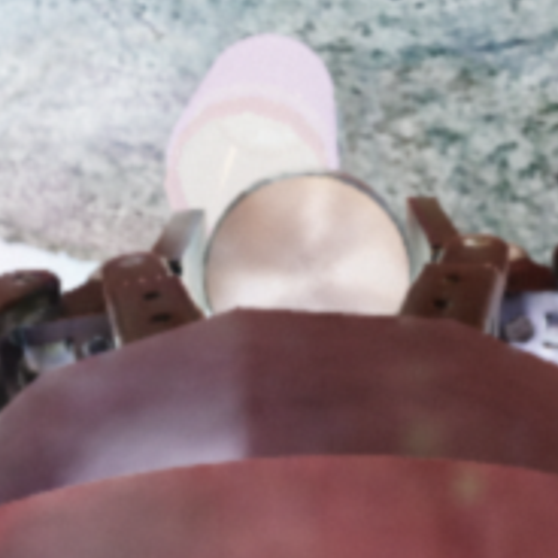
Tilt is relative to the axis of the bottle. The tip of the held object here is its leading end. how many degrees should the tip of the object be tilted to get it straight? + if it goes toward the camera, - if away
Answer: +14.5°
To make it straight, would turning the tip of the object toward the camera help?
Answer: Yes
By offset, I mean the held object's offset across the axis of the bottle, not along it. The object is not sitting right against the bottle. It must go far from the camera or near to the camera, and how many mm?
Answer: Near to the camera, by 11.8 mm.
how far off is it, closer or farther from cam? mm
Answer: farther, 11.8 mm
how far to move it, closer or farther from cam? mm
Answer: closer, 11.8 mm
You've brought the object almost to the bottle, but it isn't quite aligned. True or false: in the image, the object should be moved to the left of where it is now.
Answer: True
